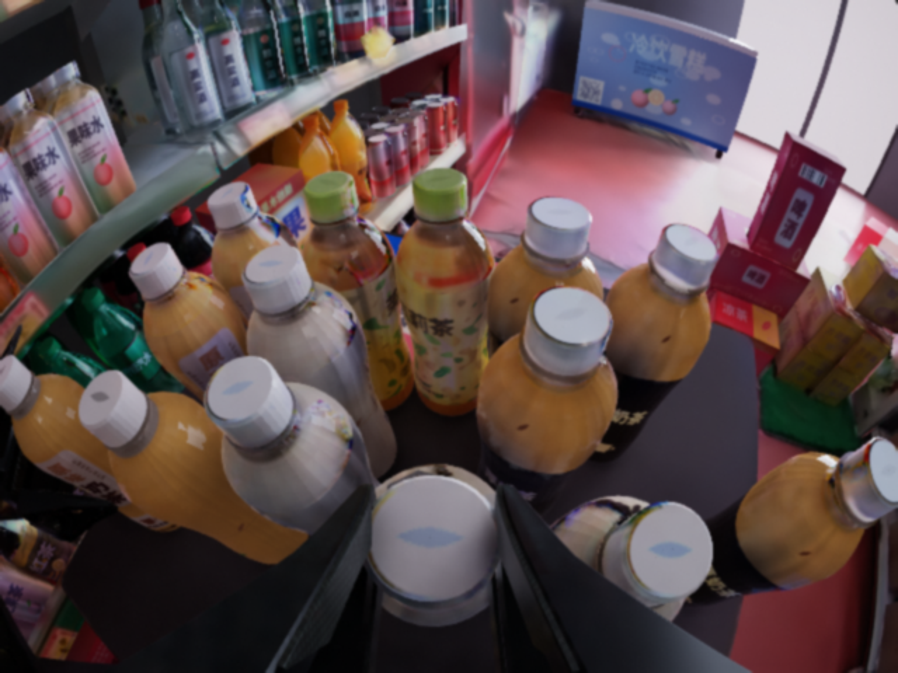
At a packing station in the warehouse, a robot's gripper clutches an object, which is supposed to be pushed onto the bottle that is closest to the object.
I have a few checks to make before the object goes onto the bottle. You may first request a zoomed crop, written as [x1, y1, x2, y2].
[350, 393, 630, 673]
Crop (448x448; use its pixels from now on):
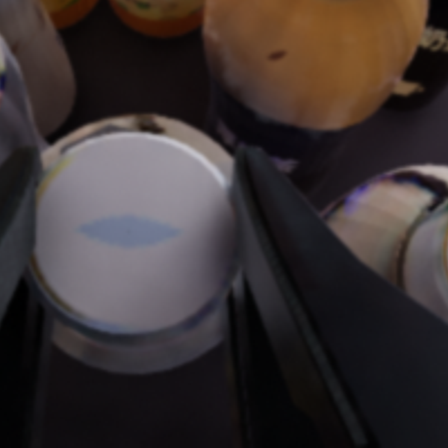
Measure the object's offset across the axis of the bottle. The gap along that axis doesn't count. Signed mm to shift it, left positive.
3.8 mm
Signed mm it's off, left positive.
-3.8 mm
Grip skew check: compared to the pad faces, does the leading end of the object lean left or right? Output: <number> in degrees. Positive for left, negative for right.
-2.1
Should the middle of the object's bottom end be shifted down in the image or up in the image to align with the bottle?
Up
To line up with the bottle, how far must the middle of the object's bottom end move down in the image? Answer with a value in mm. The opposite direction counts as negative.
-13.9
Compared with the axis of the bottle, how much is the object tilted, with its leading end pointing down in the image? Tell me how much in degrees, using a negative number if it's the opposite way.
3.3
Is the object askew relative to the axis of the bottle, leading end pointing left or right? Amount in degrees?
Right, 1.1 degrees
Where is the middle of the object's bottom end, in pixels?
(136, 259)
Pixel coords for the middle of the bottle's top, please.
(117, 189)
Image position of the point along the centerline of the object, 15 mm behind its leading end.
(130, 237)
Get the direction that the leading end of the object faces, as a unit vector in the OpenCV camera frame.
[0.02, 0.67, 0.74]
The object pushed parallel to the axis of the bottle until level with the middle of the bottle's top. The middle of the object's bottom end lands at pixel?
(137, 266)
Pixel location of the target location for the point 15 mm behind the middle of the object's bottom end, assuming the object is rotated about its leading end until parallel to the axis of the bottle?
(132, 243)
